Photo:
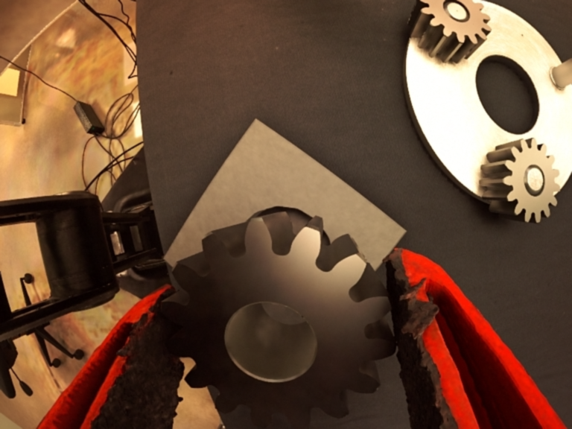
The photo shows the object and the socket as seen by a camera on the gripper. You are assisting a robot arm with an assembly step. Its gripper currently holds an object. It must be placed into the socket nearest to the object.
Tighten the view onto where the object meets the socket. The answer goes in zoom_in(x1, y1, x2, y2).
zoom_in(180, 119, 490, 429)
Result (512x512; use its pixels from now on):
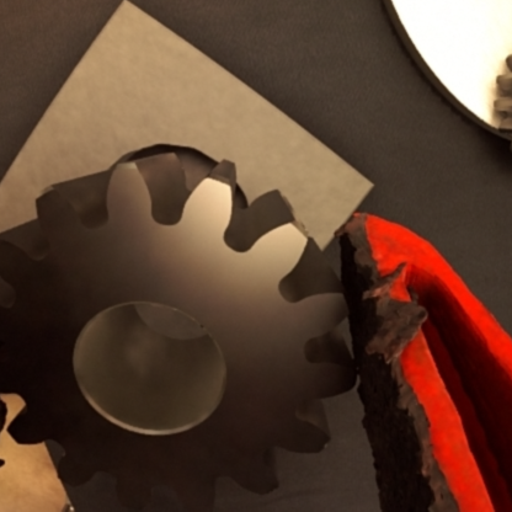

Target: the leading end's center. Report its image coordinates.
(181, 293)

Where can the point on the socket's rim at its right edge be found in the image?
(252, 230)

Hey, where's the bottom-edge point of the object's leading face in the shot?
(180, 409)

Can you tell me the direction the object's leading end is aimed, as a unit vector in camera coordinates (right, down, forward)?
[0.15, -0.05, 0.99]

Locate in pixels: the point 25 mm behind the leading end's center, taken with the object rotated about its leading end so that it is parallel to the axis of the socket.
(147, 375)

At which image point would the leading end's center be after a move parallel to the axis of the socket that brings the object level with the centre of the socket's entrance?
(210, 217)

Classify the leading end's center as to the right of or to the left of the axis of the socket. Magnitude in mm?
right, 12.2 mm

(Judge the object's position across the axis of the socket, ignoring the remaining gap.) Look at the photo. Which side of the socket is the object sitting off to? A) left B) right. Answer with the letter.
B

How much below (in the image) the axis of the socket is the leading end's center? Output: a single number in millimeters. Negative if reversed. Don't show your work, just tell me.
-3.4

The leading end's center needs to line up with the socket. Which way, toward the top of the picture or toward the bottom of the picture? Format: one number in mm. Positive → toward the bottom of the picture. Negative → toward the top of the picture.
3.4
